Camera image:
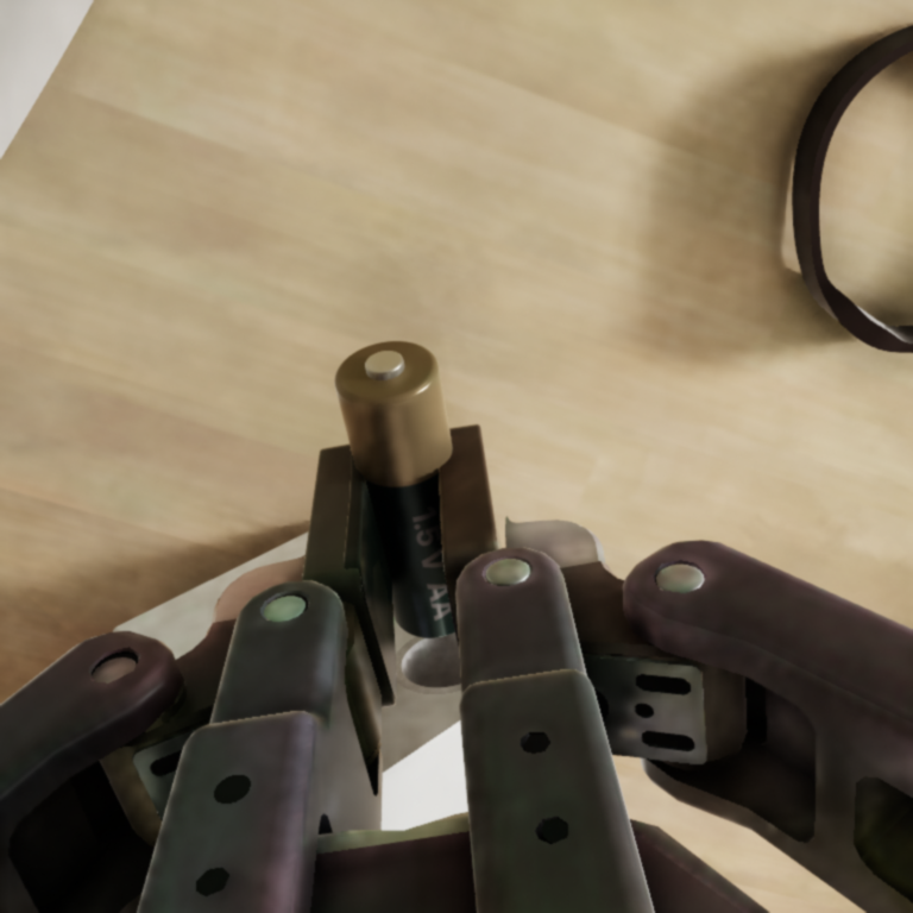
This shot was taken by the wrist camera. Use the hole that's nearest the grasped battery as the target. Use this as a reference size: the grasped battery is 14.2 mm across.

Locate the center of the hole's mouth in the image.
[447, 658]
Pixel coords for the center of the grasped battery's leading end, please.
[436, 608]
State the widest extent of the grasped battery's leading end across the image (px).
86 px
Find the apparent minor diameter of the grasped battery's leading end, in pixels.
65 px
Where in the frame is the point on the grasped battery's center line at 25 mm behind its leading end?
[413, 499]
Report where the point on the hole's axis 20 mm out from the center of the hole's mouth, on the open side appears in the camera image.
[426, 556]
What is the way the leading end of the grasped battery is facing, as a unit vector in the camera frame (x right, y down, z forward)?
[0.12, 0.75, 0.65]
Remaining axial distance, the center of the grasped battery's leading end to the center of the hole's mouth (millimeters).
10 mm
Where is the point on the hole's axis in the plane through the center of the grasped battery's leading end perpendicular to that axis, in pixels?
[437, 609]
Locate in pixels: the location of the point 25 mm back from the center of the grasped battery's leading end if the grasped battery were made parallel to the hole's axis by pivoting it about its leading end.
[407, 473]
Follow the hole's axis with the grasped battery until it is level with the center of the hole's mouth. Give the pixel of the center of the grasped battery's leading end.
[446, 657]
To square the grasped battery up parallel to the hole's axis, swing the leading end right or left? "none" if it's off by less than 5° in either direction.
none
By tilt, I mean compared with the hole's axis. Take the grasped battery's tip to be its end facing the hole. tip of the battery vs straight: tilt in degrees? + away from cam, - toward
+17°
